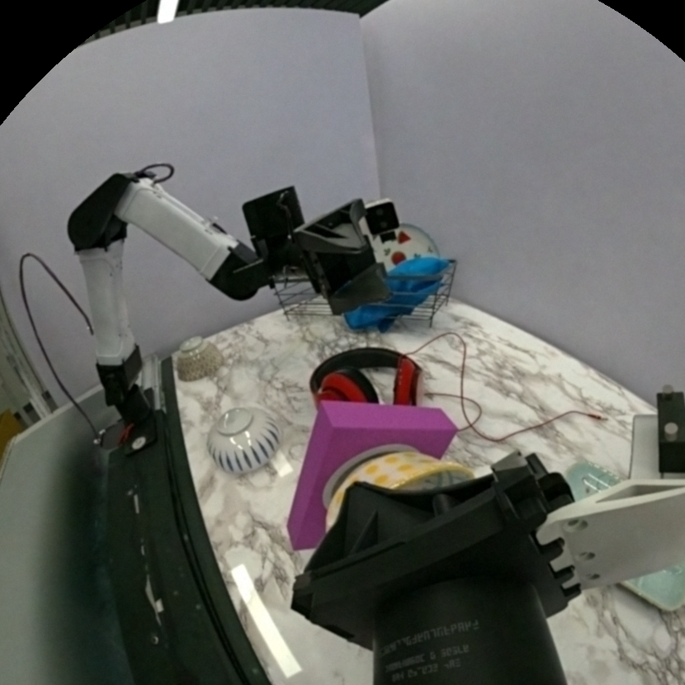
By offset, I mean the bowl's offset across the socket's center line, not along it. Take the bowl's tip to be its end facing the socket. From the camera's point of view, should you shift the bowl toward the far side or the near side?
The far side
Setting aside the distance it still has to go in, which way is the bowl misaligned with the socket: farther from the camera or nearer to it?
Nearer
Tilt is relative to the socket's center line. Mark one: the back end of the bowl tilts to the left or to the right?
right
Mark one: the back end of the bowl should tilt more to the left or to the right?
left
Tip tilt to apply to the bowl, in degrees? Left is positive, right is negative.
-6°
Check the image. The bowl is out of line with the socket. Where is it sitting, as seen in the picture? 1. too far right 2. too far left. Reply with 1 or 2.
2
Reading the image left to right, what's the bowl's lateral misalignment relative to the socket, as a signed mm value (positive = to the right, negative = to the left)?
-2 mm
